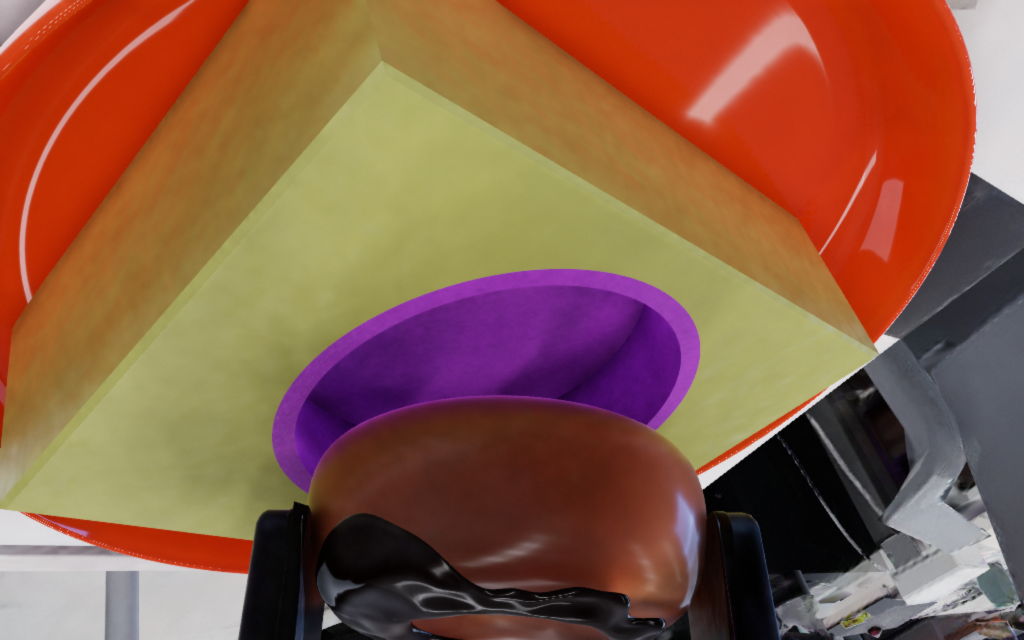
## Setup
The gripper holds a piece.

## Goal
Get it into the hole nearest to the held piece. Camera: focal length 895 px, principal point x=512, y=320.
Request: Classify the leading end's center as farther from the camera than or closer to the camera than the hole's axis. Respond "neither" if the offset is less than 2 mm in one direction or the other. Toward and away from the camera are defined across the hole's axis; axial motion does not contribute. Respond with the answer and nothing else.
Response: Farther
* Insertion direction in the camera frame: [-0.25, -0.78, 0.58]
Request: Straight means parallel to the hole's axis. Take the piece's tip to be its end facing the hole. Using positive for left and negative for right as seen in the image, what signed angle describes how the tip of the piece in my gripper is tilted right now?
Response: -16°
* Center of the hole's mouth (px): x=495, y=415
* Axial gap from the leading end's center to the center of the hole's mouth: 7 mm
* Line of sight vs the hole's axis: 60°
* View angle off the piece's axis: 69°
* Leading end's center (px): x=508, y=460
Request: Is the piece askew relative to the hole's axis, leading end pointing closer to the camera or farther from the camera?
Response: Closer
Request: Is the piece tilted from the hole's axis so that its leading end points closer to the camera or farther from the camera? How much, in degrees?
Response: Closer, 5°
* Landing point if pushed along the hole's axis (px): x=497, y=423
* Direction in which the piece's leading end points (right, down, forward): [0.02, -0.87, 0.50]
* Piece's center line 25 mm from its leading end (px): x=504, y=619
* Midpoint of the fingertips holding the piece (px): x=507, y=509
